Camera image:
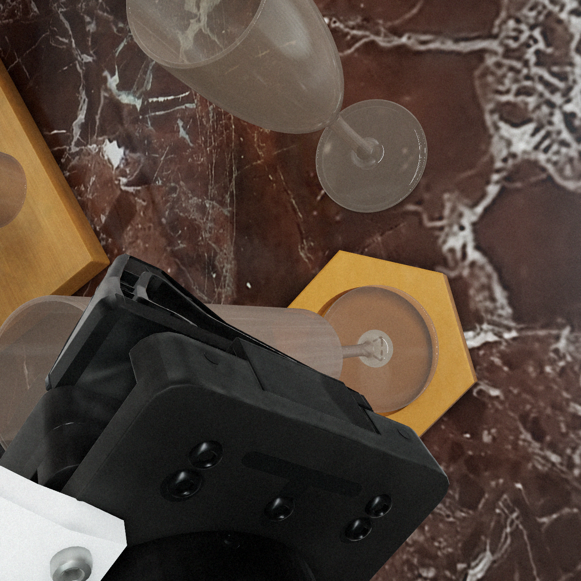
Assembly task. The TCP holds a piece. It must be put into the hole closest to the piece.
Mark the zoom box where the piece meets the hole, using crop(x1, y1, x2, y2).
crop(250, 230, 540, 520)
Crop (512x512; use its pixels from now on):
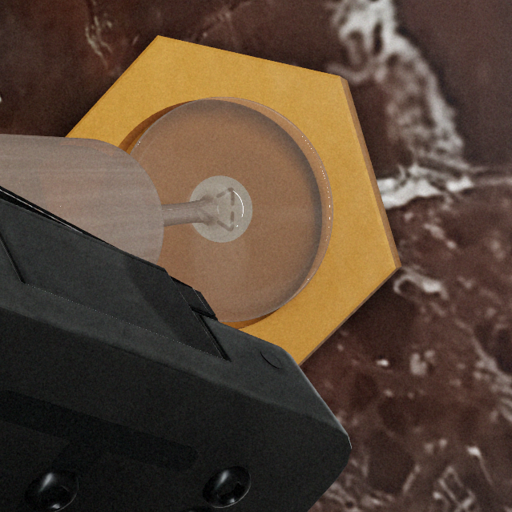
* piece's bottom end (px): (222, 208)
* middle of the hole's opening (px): (205, 215)
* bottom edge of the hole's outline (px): (206, 332)
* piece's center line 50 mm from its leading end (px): (165, 215)
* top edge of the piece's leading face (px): (219, 96)
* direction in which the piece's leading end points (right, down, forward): [0.43, 0.04, 0.90]
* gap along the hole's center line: 5.5 mm
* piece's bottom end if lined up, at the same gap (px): (200, 215)
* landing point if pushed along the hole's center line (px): (226, 208)
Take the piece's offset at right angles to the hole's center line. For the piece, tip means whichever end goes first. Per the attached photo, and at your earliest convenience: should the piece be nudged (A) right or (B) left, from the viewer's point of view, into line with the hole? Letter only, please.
B
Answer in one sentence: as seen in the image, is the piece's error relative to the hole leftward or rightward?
Its error is rightward.
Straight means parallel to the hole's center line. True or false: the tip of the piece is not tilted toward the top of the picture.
False
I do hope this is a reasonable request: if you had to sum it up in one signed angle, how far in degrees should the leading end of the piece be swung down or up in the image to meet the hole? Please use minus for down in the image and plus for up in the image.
-2°
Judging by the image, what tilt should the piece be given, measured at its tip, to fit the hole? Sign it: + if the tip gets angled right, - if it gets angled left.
-4°
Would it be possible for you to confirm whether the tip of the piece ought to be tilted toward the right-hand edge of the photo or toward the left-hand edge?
It ought to be tilted toward the left-hand edge.
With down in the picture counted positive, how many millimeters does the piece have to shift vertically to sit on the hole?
2.1 mm
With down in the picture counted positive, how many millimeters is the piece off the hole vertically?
-2.1 mm
